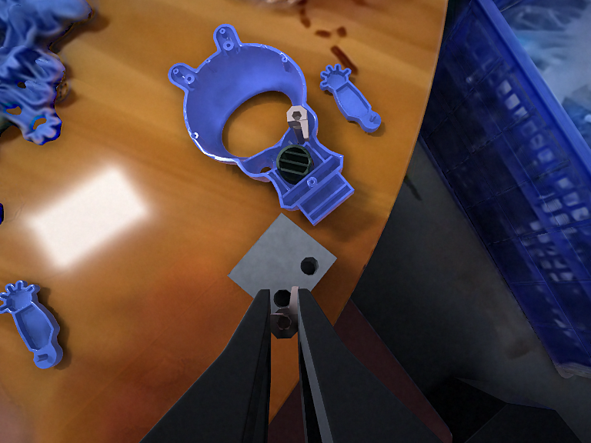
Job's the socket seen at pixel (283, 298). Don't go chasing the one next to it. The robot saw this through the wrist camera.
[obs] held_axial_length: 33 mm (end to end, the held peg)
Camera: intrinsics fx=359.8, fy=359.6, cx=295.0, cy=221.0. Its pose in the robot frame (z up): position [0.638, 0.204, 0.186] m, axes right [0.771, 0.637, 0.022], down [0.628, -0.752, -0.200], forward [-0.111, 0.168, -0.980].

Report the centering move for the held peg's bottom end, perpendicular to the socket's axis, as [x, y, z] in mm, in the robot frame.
[-4.5, 4.5, 0.0]
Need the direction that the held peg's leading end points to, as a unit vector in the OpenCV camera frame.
[-0.03, 0.23, 0.97]
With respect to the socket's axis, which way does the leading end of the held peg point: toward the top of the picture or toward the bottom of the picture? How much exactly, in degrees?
2 degrees down
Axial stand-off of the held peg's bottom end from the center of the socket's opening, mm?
Unclear from nearly end-on: probably 0 to 14 mm. A side view would help.
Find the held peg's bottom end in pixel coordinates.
[284, 315]
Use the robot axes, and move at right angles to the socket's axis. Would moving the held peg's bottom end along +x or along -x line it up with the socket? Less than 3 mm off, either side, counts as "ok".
-x
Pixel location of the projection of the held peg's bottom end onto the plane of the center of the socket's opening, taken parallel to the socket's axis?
[284, 314]
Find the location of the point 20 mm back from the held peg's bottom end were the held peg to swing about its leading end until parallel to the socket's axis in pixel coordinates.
[283, 319]
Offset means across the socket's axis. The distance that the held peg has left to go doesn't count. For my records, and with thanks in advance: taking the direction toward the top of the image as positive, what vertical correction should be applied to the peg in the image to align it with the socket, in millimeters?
+6.3 mm
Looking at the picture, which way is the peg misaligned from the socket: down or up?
Down
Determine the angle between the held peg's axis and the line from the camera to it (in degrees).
2
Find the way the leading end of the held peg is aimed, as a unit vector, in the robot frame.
[0.01, -0.03, -1.00]
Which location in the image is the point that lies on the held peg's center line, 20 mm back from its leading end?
[284, 317]
